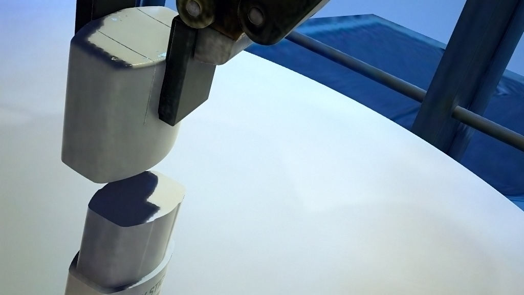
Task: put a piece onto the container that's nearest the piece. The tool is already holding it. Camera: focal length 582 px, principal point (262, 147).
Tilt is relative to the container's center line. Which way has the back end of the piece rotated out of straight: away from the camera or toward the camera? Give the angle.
Toward the camera, 10°
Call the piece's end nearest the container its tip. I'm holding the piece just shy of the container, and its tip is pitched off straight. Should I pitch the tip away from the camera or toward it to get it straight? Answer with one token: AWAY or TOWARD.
TOWARD
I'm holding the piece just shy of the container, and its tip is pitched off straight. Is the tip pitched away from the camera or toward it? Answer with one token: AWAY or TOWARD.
AWAY
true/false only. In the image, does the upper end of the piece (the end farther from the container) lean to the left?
true
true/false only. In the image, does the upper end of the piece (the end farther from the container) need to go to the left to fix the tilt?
false
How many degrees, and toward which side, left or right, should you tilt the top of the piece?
2 degrees, right
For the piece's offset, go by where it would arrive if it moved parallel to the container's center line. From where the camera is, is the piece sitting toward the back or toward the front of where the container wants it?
back
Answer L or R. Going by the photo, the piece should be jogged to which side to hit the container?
R
